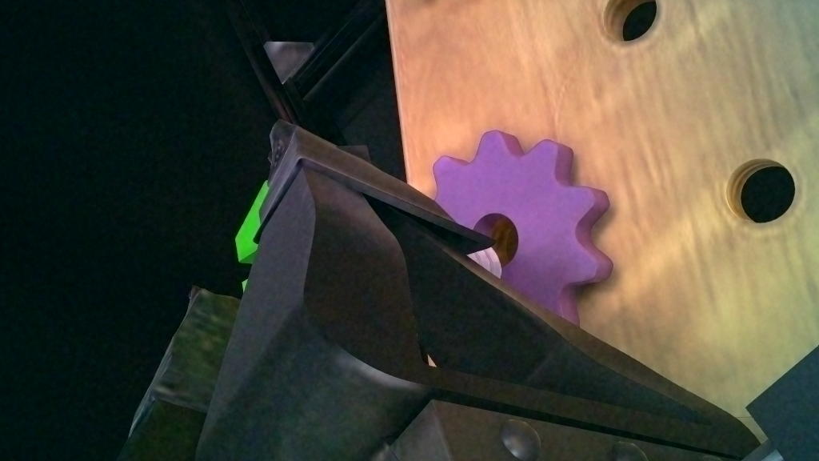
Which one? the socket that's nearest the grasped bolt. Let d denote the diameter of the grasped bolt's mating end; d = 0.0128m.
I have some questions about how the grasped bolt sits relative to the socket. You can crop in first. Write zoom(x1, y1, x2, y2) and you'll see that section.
zoom(420, 170, 620, 370)
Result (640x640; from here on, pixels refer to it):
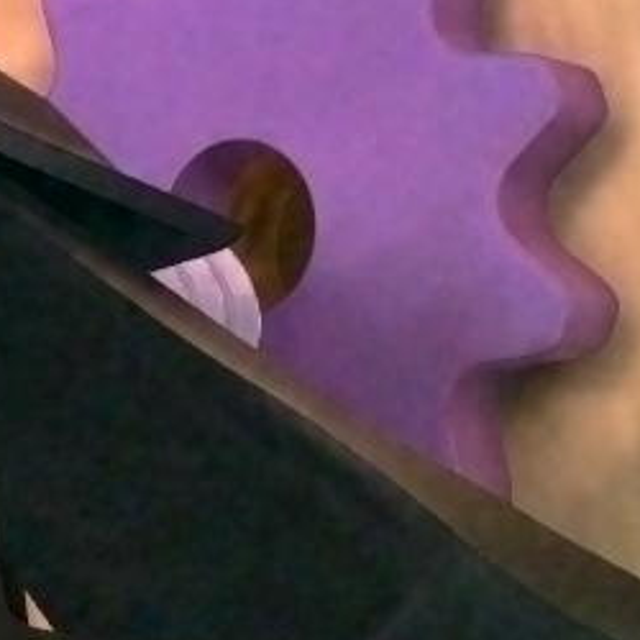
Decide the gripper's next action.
Tilt the grasped bolt's back end 6.2° to the near side, pivoting on its leading end. Move the grasped bolt 6.5 mm toward the top of the picture and 1.6 mm to the far side. Then guide it straight in.
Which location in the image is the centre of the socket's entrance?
(235, 228)
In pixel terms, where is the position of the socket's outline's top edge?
(241, 138)
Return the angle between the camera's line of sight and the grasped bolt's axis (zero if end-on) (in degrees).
38.0°
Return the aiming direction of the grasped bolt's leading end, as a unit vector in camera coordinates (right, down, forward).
[0.69, 0.08, 0.72]
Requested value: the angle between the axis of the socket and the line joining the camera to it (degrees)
31.4°
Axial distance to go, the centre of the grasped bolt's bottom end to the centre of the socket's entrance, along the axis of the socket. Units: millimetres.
5.2 mm
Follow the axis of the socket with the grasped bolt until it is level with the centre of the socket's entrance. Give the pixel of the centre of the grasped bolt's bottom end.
(248, 316)
